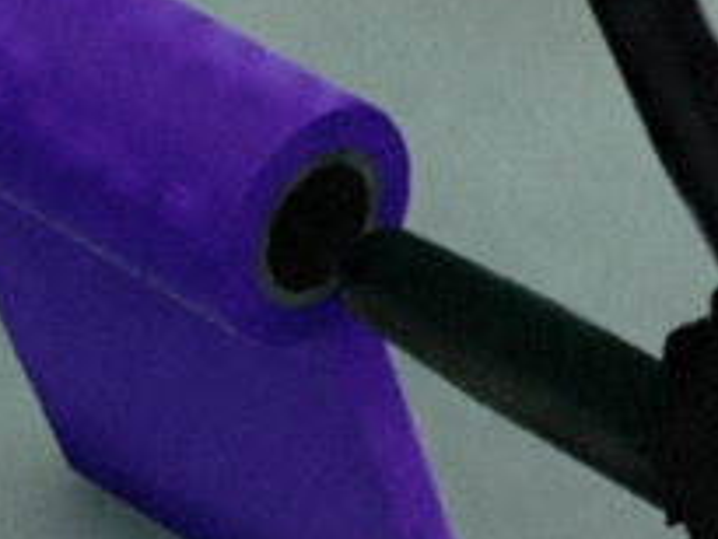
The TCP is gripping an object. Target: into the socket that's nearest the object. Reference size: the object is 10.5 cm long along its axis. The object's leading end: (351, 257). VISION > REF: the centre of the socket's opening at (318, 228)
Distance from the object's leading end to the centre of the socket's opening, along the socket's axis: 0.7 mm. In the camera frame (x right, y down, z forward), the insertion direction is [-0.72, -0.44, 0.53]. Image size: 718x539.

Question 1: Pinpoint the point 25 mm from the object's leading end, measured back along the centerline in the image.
(608, 402)
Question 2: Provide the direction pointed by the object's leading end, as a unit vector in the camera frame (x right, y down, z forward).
[-0.82, -0.48, 0.32]
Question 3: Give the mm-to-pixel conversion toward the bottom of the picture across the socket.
12.6
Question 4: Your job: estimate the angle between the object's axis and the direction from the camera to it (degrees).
67°
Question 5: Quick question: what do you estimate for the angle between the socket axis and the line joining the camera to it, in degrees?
53°
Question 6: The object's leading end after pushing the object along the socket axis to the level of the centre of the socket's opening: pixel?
(345, 254)
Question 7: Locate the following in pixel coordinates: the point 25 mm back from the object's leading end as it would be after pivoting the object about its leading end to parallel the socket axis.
(578, 386)
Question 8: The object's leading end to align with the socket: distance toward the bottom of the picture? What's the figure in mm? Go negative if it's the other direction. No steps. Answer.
-1
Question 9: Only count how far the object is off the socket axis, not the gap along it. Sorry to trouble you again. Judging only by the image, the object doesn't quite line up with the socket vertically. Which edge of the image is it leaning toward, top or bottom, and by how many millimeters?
Bottom, 1 mm
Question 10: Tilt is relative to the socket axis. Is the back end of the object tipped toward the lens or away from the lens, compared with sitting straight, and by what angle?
Away from the lens, 14°
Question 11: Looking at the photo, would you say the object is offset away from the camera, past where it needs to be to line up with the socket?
Yes
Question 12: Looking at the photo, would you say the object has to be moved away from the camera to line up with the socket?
No
